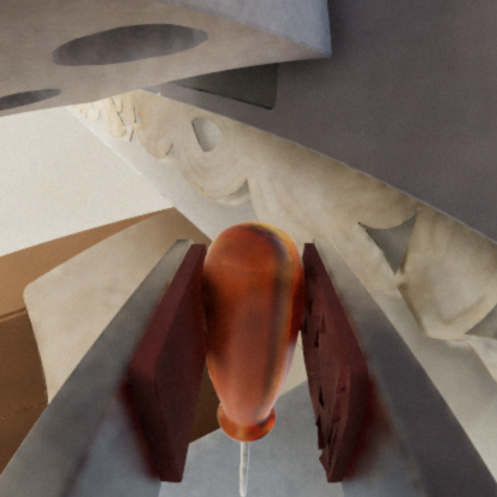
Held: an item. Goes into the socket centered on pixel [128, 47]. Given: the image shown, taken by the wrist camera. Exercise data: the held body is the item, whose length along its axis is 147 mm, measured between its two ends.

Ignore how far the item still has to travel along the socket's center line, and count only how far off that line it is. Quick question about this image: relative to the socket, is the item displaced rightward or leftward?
It's displaced rightward.
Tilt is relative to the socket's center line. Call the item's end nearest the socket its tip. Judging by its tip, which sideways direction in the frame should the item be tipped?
Left
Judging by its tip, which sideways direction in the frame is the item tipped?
Right
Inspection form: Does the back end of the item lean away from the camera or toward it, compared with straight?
The back end leans 15° away from the camera.
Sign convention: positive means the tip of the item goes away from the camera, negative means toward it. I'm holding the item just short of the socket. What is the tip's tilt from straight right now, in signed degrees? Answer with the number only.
-15
